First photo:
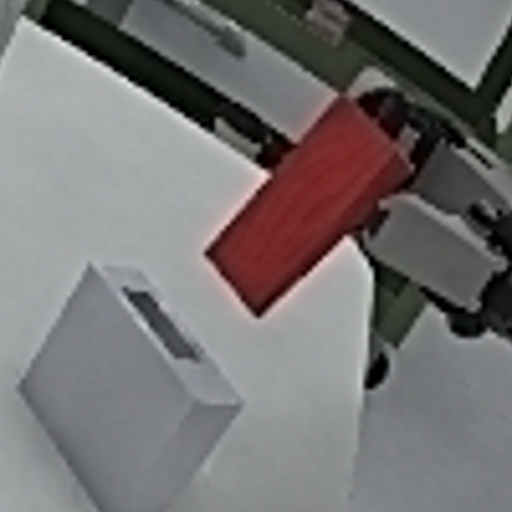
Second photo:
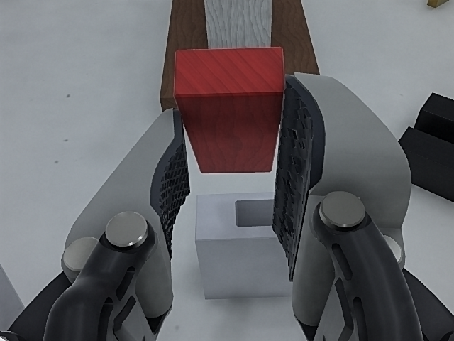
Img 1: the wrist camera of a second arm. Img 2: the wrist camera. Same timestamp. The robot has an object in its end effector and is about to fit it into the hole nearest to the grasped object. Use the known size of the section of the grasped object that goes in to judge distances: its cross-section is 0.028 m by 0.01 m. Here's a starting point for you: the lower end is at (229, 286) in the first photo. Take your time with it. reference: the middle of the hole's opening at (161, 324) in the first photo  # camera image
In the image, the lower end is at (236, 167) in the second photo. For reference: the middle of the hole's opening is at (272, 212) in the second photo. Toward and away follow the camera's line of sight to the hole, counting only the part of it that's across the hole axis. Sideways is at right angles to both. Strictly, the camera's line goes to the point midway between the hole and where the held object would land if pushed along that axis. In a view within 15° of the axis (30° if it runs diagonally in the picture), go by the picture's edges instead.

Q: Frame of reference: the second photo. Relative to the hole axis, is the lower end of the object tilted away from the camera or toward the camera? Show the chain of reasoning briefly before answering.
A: Lower end at (236, 167)
50 mm back along its center line: (231, 105)
If it were straight, that would be at (231, 59)
The difference has a component of 36.8 px toward the camera
At about 2.05 px/mm, that's 36.8 / 2.05 = 18.0 mm
Its top leans asin(18.0 / 50) = 21° that way, so its lower end points away from the camera
=> away

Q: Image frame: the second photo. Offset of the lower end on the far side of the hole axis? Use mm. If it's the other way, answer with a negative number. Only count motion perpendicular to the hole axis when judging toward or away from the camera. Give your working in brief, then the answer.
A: The second photo: lower end at (236, 167), hole at (272, 212)
The first photo: lower end at (229, 286), hole at (161, 324)
Let g be the gap along the axis, d the offset away from the second photo's camera, and s the offset to the right in the second photo
s ≈ -15.1 mm
In the second photo it looks 16.7 mm out along the axis: 0.6 g + 0.8 d + 0.05 s = 16.7
In the first photo it looks 22.5 mm out along the axis: 0.91 g - 0.32 d + 0.25 s = 22.5
Solving: g = 28.9 mm, d = 0.1 mm
=> 0.1
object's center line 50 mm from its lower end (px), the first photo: (339, 171)
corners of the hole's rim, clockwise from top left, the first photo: (119, 287), (148, 291), (203, 361), (174, 359)
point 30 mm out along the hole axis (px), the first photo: (206, 250)
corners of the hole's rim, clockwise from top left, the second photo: (234, 200), (306, 197), (311, 224), (235, 227)
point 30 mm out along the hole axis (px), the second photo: (274, 166)
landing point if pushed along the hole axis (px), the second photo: (237, 211)
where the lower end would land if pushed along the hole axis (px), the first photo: (184, 357)

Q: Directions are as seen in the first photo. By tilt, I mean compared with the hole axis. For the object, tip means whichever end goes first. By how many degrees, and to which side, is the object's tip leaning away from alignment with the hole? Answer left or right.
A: 12 degrees, left

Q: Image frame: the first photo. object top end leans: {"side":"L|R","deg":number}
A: {"side":"R","deg":12}
